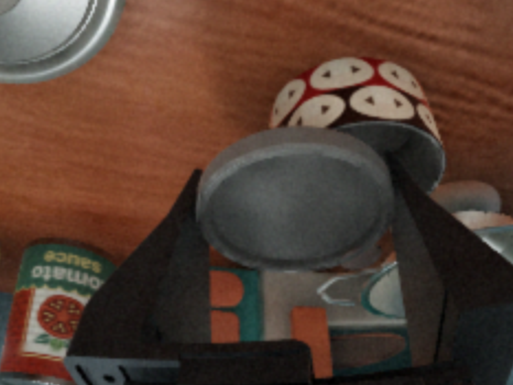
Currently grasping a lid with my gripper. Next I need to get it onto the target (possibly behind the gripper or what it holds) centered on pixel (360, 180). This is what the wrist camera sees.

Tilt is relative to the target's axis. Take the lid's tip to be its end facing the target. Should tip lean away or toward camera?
toward

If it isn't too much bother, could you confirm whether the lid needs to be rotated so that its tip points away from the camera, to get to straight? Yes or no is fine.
No

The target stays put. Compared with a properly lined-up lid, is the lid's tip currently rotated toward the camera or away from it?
The tip is rotated 7° away from the camera.

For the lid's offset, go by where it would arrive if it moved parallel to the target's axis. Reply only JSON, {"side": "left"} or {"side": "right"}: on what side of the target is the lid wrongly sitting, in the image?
{"side": "left"}
